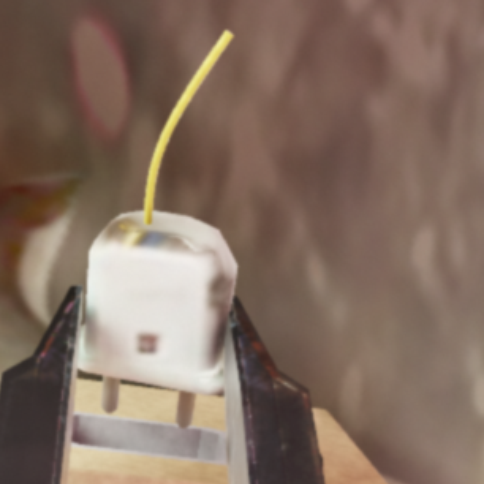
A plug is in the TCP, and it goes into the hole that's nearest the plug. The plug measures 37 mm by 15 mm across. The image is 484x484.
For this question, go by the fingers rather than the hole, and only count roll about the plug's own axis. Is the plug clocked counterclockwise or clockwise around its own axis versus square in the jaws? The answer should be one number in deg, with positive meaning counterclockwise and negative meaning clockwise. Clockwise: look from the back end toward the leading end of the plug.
-11

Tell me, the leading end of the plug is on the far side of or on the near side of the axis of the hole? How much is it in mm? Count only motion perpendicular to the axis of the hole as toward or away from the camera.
far side, 0.2 mm

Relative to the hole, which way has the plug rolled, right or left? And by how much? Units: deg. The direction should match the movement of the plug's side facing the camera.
left, 13°

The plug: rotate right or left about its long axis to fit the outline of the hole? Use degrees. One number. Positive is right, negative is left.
13

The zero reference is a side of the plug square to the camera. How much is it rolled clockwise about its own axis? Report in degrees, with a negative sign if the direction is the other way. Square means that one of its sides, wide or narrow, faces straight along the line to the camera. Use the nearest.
7

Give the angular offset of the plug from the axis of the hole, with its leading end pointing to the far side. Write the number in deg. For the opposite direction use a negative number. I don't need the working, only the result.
24

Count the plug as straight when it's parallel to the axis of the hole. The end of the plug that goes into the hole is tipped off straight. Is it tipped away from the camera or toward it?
away

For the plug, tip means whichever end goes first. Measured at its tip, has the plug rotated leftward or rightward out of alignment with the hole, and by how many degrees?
Rightward, 2°

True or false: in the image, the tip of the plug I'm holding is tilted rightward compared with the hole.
True

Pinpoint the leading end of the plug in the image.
[145, 418]

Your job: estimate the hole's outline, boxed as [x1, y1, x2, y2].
[56, 414, 232, 460]

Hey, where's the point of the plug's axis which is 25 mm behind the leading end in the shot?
[155, 333]

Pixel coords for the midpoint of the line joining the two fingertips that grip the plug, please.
[153, 296]

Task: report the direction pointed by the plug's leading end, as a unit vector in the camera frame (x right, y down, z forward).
[-0.06, 0.81, 0.58]

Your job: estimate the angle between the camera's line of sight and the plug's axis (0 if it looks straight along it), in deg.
47°

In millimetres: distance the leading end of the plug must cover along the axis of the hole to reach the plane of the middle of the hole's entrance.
4.5 mm

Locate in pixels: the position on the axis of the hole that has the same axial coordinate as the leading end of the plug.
[147, 418]

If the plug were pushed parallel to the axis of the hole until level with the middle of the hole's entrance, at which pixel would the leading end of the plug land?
[143, 436]
